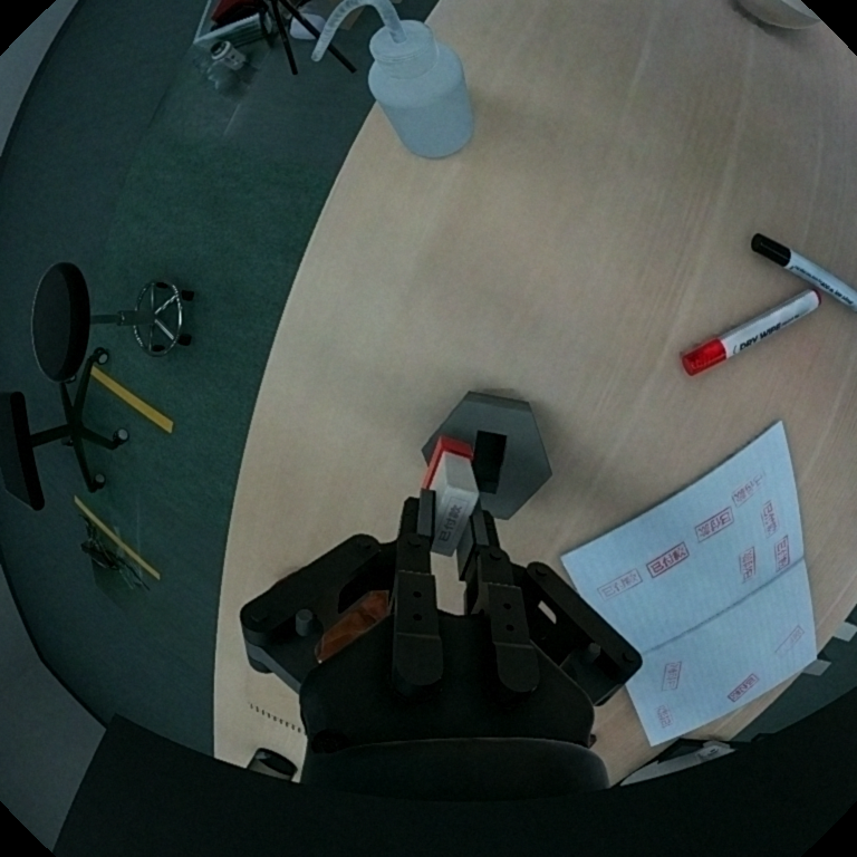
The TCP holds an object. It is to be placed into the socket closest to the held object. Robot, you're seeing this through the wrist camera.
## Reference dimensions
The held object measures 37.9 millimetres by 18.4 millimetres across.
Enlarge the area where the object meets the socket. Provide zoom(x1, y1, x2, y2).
zoom(380, 410, 590, 620)
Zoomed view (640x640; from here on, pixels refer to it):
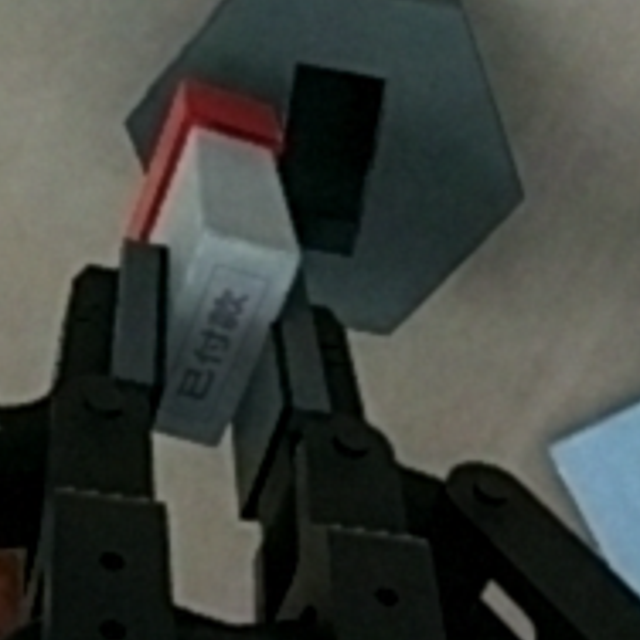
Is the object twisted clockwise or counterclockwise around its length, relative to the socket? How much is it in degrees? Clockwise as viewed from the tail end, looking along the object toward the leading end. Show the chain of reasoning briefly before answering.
Across its leading end, its midline runs from (150, 165) to (239, 193)
Matched to the socket, that would run from (148, 173) to (241, 185)
So it's rolled about 11° clockwise
Answer: 11° clockwise
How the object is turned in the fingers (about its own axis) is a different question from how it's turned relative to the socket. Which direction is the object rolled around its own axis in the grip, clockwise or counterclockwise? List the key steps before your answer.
Across its leading end, its midline runs from (150, 165) to (239, 193)
Square in the fingers, that would run from (148, 170) to (240, 188)
So it's rolled about 7° clockwise
Answer: clockwise
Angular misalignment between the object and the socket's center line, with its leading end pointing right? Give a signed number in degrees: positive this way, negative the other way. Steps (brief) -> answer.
Leading end at (194, 179)
50 mm back along its center line: (206, 295)
If it were straight, that would be at (147, 284)
The difference has a component of 60.0 px right
At about 6.43 px/mm, that's 60.0 / 6.43 = 9.3 mm
Its tail end leans asin(9.3 / 50) = 11° that way, so its leading end points left
Answer: -11
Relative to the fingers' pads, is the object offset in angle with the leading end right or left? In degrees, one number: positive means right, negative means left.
1
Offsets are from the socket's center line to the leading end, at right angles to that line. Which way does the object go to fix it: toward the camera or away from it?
Toward the camera, 6.6 mm.
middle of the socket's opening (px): (325, 162)
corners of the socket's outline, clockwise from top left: (294, 61), (391, 79), (353, 258), (260, 240)
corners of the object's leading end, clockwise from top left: (182, 76), (273, 106), (205, 275), (119, 249)
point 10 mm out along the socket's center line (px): (322, 178)
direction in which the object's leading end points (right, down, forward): [0.00, -0.27, 0.96]
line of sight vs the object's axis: 21°
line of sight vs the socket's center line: 19°
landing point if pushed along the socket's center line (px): (204, 158)
